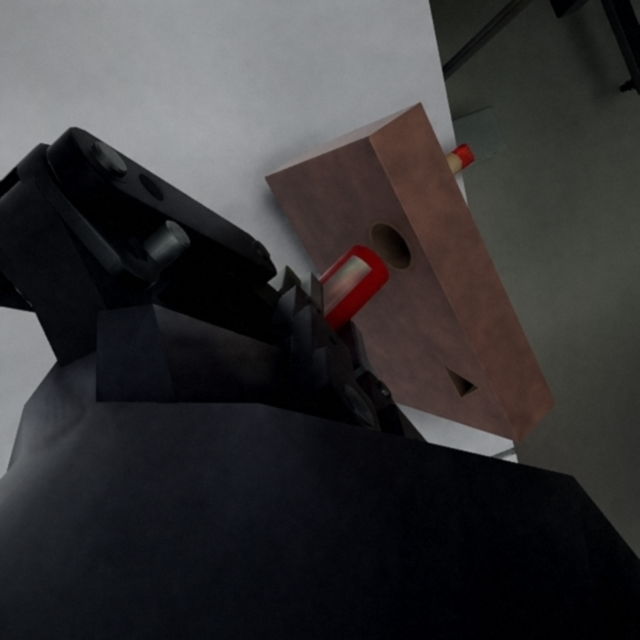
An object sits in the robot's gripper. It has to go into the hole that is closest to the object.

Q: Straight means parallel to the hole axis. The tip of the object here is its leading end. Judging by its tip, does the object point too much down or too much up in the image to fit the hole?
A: up
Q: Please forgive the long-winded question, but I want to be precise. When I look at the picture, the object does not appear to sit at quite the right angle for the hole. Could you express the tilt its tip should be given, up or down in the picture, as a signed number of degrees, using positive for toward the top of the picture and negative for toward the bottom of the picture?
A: -6°
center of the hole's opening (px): (390, 246)
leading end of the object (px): (369, 263)
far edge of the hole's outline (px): (380, 254)
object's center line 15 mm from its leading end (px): (340, 293)
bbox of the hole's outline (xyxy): [371, 223, 410, 269]
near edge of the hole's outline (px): (402, 237)
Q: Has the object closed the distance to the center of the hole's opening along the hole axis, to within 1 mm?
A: no
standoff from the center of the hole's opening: 11.6 mm
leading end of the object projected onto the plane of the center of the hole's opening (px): (394, 244)
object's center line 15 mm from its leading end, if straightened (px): (337, 289)
